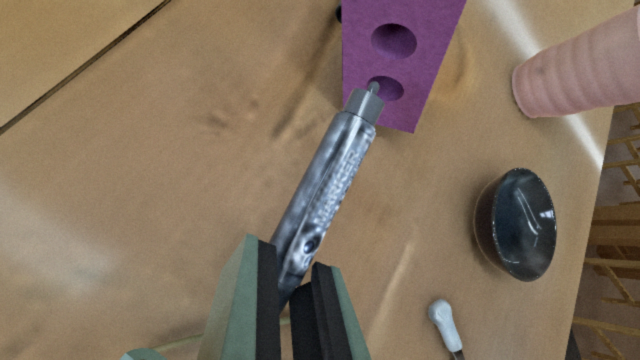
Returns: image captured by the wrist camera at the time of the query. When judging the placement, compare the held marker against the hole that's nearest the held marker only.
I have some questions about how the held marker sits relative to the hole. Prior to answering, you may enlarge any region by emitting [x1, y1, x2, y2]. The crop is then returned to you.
[220, 0, 580, 360]
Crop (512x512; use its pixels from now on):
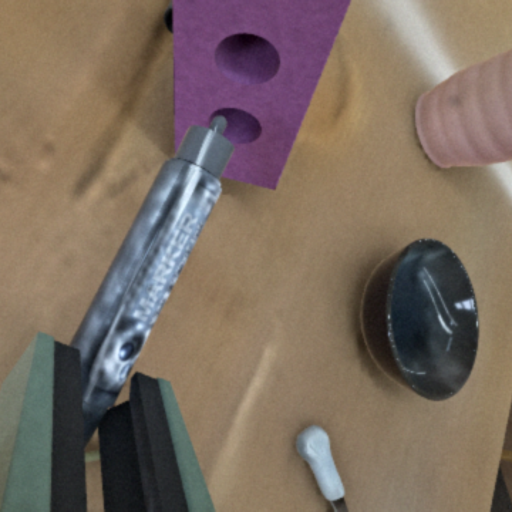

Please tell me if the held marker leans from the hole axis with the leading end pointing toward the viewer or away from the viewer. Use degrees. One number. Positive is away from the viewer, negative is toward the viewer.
-16.4

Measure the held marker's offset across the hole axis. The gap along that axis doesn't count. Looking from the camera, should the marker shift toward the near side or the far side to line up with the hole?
Far side

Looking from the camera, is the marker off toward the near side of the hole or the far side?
Near side
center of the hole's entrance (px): [246, 60]
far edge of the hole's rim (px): [238, 83]
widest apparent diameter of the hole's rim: 66 px
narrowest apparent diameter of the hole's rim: 51 px
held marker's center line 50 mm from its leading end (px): [144, 269]
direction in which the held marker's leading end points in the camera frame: [0.45, -0.89, 0.03]
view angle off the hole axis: 45.8°
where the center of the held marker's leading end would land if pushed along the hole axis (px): [246, 45]
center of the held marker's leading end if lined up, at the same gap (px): [223, 130]
